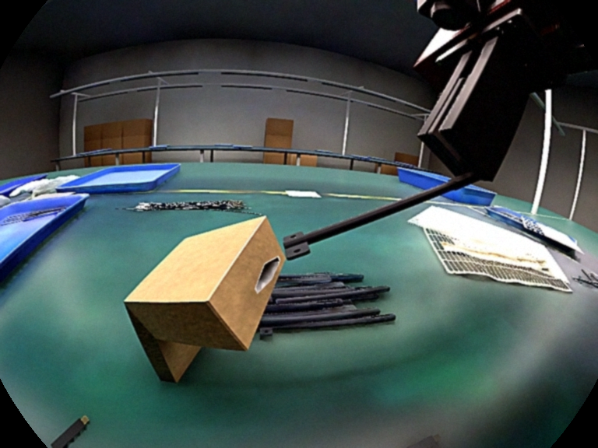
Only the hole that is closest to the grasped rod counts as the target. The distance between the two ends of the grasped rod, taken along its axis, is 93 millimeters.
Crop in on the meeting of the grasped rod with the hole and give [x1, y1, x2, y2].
[190, 60, 560, 430]
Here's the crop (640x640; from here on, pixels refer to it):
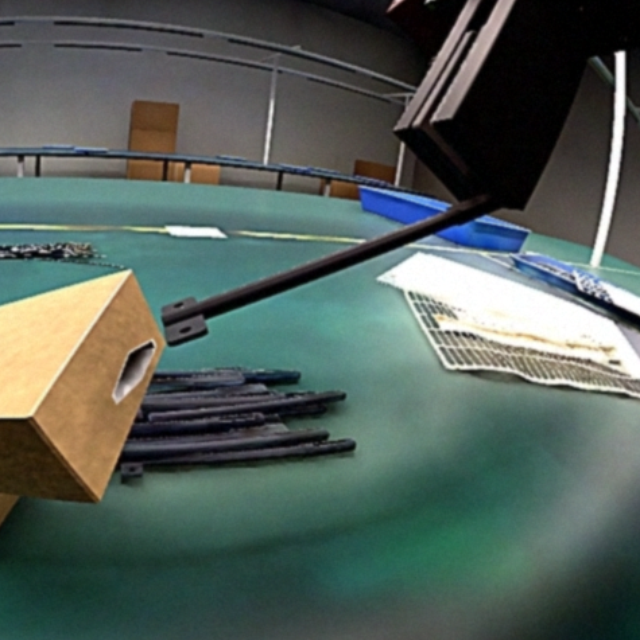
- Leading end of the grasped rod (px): (163, 324)
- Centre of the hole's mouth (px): (135, 366)
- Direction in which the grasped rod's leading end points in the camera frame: [-0.94, 0.33, -0.02]
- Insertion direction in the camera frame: [-0.92, 0.22, 0.33]
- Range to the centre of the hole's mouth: 8.2 cm
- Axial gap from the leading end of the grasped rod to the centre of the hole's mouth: 9 mm
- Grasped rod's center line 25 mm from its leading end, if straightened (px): (296, 296)
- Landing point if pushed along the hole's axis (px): (121, 332)
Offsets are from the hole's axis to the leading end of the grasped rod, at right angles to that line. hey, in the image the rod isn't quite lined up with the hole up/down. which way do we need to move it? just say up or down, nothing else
down
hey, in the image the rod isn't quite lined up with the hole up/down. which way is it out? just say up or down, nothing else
up
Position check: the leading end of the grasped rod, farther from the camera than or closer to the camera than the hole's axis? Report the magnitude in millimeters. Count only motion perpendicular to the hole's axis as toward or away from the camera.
3 mm closer
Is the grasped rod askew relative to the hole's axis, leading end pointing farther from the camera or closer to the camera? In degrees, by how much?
19.4 degrees closer
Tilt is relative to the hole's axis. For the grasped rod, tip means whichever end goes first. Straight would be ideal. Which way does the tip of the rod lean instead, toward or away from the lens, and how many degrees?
Toward the lens, 19.4°
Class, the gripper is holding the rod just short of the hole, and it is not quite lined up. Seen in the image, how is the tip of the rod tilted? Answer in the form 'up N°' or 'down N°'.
down 8.7°
